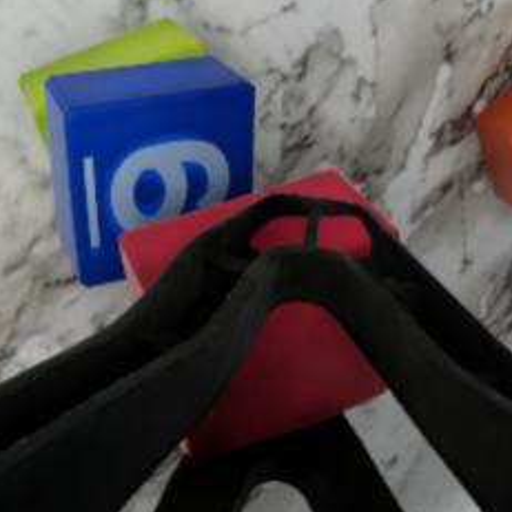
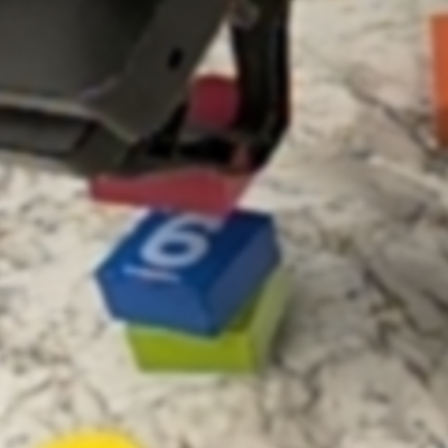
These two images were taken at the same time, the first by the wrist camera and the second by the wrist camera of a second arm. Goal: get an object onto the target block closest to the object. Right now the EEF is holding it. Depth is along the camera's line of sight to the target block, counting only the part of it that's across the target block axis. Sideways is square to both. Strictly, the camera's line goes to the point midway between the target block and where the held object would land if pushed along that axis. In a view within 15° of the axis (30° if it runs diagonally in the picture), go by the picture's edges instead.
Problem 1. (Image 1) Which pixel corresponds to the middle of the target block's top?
[167, 189]

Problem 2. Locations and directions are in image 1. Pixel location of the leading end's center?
[239, 287]

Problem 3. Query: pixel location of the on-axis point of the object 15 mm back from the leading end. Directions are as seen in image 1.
[291, 361]

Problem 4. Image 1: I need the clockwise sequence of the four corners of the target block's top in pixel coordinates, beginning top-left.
[63, 110], [258, 81], [254, 251], [81, 292]

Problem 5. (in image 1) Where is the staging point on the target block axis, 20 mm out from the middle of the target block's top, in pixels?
[223, 257]

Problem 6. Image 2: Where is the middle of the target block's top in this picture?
[181, 240]

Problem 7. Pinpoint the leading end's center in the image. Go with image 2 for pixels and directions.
[189, 167]

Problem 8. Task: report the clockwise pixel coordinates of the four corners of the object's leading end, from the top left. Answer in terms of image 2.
[156, 121], [286, 136], [226, 221], [90, 204]

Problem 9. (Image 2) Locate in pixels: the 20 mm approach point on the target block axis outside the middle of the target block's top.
[162, 171]

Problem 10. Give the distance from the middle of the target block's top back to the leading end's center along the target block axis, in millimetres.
20.2 mm

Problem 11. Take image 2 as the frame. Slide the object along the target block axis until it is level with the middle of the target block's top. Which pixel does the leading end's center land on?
[207, 237]

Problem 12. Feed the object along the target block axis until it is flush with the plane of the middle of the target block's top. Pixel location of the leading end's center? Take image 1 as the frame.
[182, 216]

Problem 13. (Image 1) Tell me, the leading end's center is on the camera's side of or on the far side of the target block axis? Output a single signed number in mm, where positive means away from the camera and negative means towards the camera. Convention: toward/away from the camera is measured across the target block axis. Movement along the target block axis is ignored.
+5.7

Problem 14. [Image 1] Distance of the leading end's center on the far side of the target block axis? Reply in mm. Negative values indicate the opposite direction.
+5.7

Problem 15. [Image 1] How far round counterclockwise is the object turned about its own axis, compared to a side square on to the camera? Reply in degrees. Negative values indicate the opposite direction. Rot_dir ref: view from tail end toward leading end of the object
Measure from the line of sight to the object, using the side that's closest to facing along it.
-20

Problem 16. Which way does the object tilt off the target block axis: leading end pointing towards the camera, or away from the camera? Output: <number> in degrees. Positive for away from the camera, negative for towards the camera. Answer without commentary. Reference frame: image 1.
-4

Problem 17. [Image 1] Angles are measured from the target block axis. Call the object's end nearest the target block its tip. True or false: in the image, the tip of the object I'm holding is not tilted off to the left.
True

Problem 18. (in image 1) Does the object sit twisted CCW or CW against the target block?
It sits twisted 7° CCW.

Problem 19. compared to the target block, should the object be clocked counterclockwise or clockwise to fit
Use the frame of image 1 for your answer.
clockwise

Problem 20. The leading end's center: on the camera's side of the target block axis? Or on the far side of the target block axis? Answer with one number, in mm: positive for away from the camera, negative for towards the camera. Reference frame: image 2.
-1.9

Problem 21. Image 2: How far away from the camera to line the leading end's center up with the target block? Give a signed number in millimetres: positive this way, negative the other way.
+1.9
